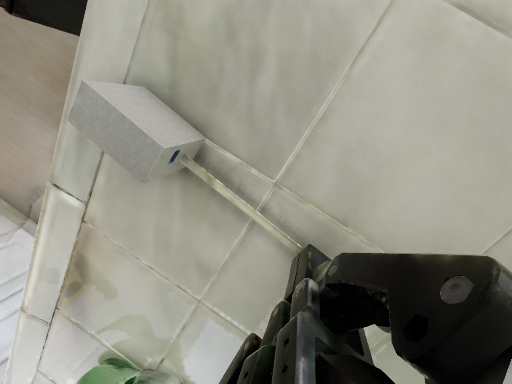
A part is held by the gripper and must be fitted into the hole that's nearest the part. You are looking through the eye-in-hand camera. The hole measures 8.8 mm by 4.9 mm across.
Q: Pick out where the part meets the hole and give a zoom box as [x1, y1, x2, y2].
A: [130, 110, 230, 210]
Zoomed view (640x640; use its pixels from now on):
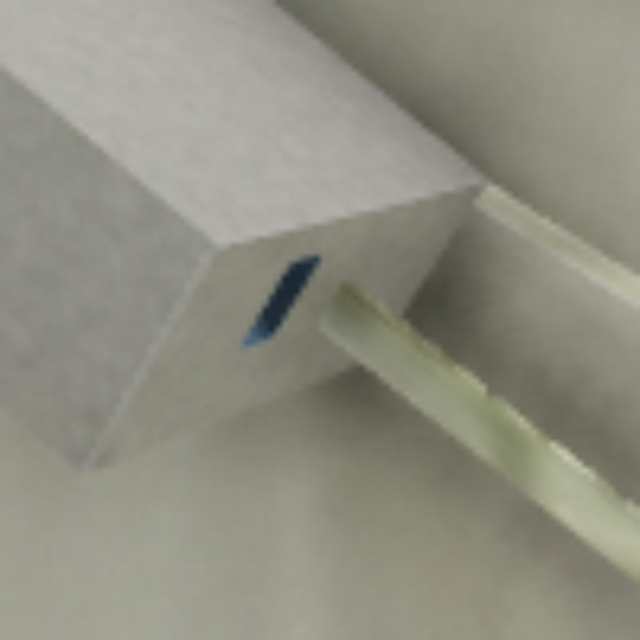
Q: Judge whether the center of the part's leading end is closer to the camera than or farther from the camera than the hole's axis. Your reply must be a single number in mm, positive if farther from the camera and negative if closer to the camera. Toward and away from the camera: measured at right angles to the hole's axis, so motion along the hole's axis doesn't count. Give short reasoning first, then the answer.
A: Leading end at (333,303), hole at (281,301)
Gap along the axis ≈ 0.5 mm
Pushed straight in, it lands at (328,299)
Its miss has a component of 33.8 px farther from the camera
Scale that way ≈ 3.93 px/mm
Offset = 33.8 / 3.93 = 8.6 mm
Final answer: +8.6
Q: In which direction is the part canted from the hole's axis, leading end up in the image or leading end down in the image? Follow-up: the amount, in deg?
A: 1° down
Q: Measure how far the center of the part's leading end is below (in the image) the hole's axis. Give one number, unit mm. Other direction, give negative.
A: -2.6
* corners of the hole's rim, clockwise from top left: (290,264), (323,254), (273,336), (240,347)
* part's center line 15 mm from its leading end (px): (469,411)
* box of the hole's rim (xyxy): [240, 254, 323, 347]
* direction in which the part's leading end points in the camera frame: [-0.78, -0.62, -0.02]
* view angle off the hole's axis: 71°
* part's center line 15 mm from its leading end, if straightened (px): (465,414)
